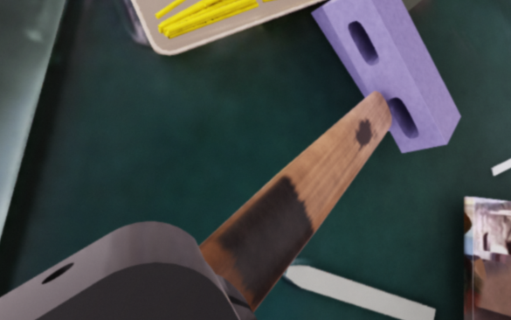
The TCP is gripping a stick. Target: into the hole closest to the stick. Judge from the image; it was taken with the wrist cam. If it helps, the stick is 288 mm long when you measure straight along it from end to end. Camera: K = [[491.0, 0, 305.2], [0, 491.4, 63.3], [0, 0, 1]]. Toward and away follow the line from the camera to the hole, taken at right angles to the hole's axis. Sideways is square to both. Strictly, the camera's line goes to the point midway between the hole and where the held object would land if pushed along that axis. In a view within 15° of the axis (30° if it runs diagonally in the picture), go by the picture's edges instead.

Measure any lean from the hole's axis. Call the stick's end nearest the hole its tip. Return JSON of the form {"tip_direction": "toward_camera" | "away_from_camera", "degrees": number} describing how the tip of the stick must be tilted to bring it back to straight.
{"tip_direction": "toward_camera", "degrees": 9}

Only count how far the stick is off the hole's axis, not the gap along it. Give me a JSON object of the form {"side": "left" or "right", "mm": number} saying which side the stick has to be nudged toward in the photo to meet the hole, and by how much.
{"side": "right", "mm": 12.6}

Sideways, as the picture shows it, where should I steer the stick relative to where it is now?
Further right

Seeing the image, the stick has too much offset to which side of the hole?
The left

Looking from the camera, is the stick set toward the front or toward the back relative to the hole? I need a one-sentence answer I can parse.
It is set toward the front.

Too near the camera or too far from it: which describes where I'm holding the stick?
Too near the camera.

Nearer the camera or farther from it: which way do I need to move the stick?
Farther from it.
